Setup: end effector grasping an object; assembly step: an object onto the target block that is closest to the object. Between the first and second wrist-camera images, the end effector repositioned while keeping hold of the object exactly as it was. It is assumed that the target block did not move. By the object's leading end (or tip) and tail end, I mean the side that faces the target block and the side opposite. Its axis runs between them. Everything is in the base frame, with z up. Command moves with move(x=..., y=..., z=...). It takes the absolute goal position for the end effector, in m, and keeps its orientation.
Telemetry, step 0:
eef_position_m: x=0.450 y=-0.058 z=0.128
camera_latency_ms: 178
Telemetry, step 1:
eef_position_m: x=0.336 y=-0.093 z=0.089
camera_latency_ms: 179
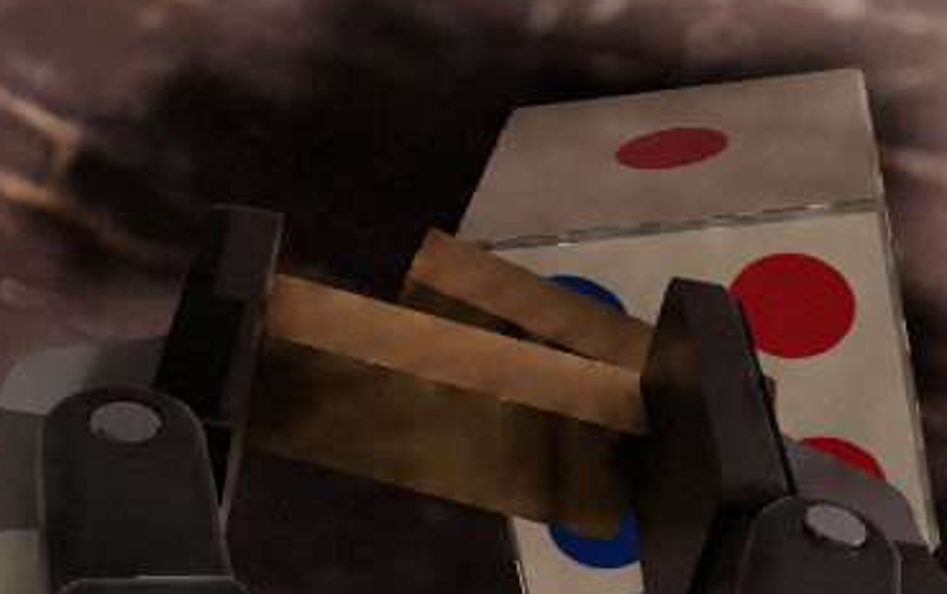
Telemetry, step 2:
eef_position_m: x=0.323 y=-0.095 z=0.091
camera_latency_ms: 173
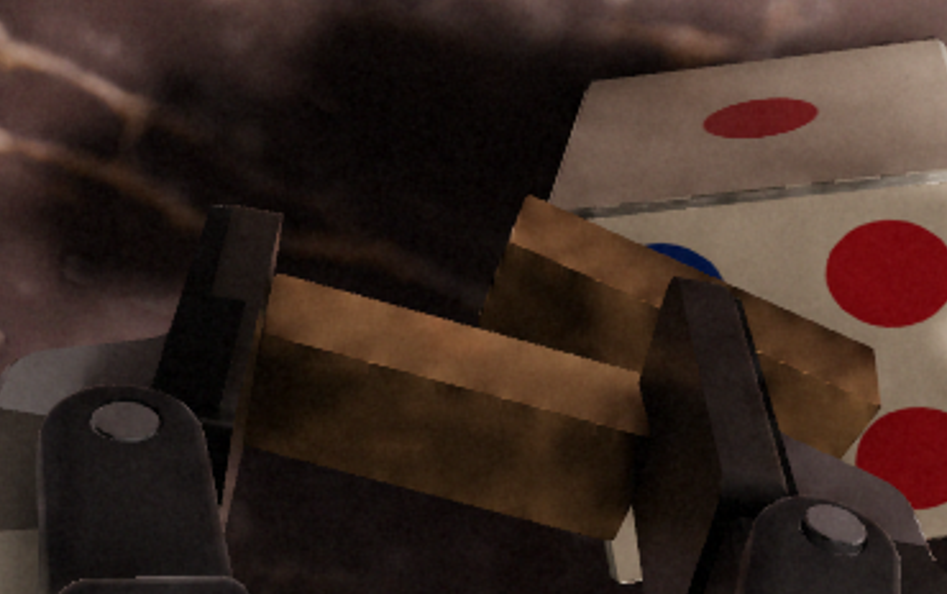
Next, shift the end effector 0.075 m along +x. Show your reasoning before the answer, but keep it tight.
Now at x=0.323 y=-0.095 z=0.091
Move by x=0.075 y=0.000 z=0.000
x: 0.323 + 0.075 = 0.398
y: -0.095 + 0.000 = -0.095
z: 0.091 + 0.000 = 0.091
Answer: move(x=0.398, y=-0.095, z=0.091)
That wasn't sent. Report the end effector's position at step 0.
x=0.450 y=-0.058 z=0.128
